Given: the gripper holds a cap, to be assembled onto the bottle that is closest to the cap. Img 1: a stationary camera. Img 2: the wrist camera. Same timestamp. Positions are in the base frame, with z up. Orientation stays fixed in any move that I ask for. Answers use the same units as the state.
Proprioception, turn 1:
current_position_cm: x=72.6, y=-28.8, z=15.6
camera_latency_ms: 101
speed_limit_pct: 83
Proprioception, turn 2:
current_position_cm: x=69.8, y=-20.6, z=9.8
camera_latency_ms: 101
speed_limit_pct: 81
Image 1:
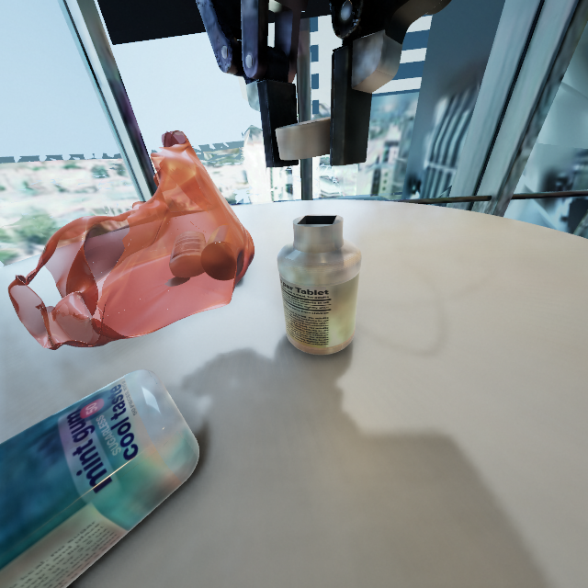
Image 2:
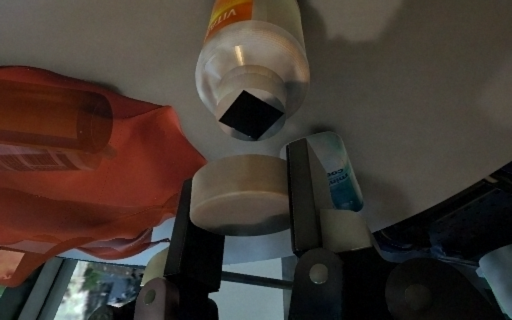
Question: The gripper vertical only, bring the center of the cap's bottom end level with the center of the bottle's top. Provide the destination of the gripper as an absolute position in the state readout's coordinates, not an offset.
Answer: x=69.8, y=-20.6, z=6.2
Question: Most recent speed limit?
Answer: 81%
